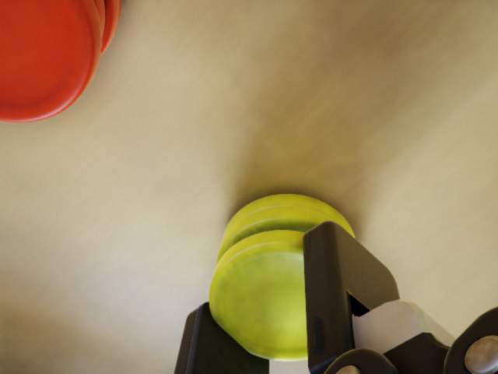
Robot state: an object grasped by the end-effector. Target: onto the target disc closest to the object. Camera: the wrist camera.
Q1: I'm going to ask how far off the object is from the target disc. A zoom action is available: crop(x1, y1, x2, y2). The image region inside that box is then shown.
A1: crop(150, 144, 380, 374)
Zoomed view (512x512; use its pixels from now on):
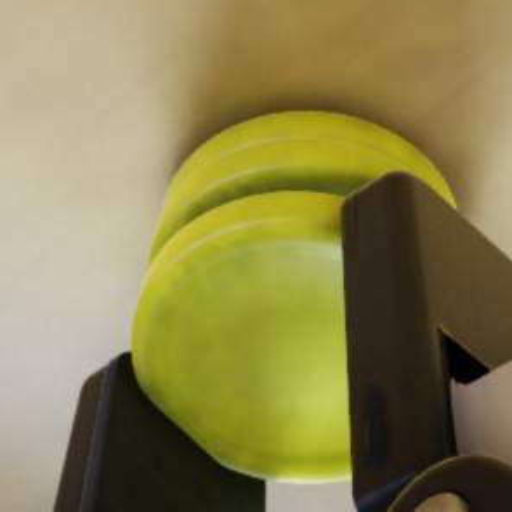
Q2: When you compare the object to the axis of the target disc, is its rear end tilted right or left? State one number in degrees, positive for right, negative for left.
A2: -0.4
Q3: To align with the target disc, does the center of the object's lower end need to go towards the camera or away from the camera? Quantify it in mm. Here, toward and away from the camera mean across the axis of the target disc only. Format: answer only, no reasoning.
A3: towards, 0.3 mm
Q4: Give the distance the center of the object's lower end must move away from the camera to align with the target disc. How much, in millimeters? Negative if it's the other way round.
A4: -0.3
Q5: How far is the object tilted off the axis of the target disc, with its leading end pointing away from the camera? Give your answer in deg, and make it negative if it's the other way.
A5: 4.7
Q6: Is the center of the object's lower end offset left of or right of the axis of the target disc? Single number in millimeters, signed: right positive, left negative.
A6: -0.3
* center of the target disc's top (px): (304, 297)
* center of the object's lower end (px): (300, 324)
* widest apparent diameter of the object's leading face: 328 px
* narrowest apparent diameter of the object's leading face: 260 px
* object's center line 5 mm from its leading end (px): (298, 358)
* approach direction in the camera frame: [0.09, -0.54, 0.83]
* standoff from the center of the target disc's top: 3.7 mm
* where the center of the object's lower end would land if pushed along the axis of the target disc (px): (301, 299)
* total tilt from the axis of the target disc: 4.7°
